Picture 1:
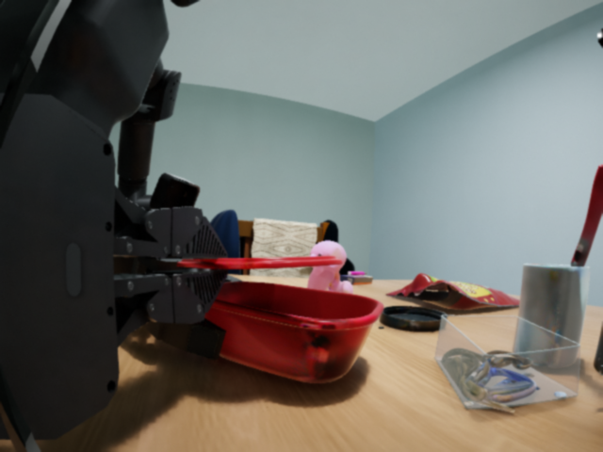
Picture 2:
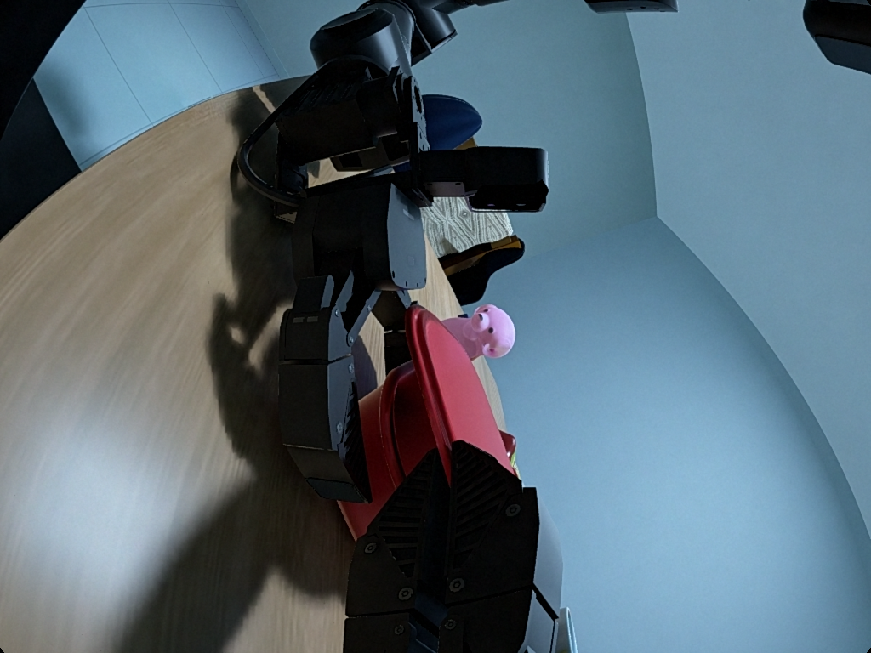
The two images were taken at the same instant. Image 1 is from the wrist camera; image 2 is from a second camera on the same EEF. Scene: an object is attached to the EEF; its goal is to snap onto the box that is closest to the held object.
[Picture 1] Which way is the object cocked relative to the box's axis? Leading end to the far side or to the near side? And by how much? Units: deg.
3° to the near side
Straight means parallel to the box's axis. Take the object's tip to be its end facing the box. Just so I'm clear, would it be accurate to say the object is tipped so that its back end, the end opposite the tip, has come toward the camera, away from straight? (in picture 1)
No
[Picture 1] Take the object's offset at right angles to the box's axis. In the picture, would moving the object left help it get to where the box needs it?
No
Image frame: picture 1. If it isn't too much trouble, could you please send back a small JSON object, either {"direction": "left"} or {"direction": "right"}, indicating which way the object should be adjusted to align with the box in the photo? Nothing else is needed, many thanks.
{"direction": "right"}
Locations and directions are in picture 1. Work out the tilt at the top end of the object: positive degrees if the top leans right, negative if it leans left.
-6°
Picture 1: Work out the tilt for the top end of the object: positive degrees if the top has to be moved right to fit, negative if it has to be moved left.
+6°
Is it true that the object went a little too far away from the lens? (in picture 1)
Yes
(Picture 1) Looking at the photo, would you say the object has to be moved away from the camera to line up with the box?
No
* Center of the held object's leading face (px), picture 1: [252, 265]
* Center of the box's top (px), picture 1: [287, 296]
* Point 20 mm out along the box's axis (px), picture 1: [288, 273]
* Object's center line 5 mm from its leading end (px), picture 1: [252, 260]
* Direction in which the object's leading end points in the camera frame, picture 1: [0.03, 0.99, -0.11]
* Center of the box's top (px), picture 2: [451, 484]
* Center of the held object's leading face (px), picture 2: [470, 436]
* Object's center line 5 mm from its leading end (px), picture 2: [478, 432]
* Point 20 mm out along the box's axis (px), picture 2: [482, 477]
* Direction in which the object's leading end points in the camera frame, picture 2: [-0.88, 0.42, 0.22]
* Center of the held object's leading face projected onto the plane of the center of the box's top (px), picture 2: [432, 445]
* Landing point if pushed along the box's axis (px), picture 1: [250, 292]
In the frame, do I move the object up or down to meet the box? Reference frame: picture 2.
down
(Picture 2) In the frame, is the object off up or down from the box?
up
